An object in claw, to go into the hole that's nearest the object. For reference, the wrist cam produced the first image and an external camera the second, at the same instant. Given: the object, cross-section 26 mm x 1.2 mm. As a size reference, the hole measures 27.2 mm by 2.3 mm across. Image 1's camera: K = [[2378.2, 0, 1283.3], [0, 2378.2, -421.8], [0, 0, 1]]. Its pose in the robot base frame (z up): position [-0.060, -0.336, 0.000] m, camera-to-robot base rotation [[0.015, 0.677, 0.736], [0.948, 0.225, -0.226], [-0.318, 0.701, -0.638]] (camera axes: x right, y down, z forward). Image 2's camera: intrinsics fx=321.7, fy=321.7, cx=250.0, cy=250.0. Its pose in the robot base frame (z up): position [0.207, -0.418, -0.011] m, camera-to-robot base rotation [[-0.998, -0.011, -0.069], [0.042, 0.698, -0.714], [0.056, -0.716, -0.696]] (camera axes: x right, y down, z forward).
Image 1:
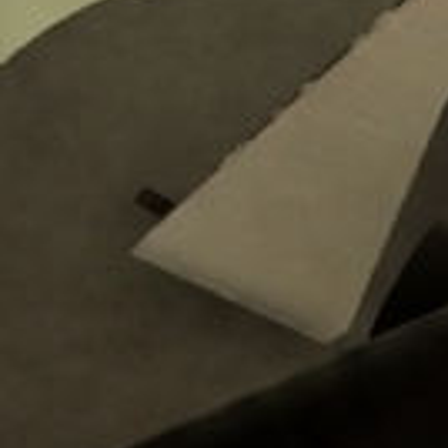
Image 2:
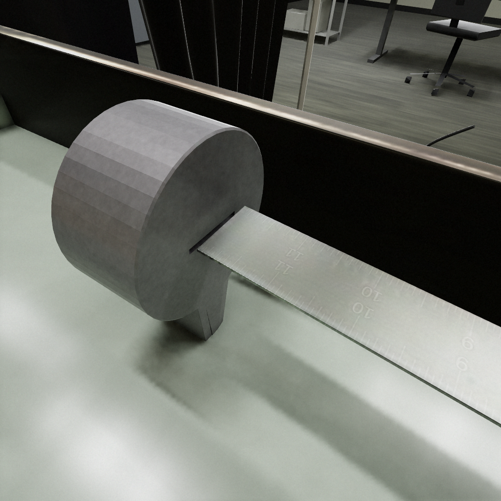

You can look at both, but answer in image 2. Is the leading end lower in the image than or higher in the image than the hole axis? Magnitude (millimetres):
2.7 mm higher
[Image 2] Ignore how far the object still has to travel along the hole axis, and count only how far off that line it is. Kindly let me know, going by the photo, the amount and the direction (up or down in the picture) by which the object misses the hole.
Up, 2.7 mm
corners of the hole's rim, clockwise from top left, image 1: (145, 185), (337, 298), (326, 315), (133, 202)
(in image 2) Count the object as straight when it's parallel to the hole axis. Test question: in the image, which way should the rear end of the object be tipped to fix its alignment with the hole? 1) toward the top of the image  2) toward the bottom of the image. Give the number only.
1
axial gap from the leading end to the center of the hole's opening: 5.4 mm
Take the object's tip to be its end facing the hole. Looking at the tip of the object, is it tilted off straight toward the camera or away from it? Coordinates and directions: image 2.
Away
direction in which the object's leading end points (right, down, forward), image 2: [-0.82, -0.44, 0.38]
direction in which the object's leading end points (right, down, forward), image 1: [-0.57, 0.40, 0.72]
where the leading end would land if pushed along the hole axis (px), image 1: (221, 304)
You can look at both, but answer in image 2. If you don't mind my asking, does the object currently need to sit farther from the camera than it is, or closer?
farther
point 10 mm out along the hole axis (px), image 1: (253, 232)
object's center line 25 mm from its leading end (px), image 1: (285, 254)
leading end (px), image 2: (222, 227)
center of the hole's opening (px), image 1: (236, 250)
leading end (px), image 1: (230, 295)
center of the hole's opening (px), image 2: (213, 231)
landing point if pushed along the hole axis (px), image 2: (209, 221)
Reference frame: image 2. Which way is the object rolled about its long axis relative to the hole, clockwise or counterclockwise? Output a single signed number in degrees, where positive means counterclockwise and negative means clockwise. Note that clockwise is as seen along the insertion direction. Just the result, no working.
6
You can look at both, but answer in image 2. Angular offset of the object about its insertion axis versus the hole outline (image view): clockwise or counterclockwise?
counterclockwise
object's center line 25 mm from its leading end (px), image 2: (285, 259)
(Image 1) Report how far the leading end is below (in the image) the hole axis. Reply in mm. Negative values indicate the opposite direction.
6.6
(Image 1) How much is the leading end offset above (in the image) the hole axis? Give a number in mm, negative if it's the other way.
-6.6
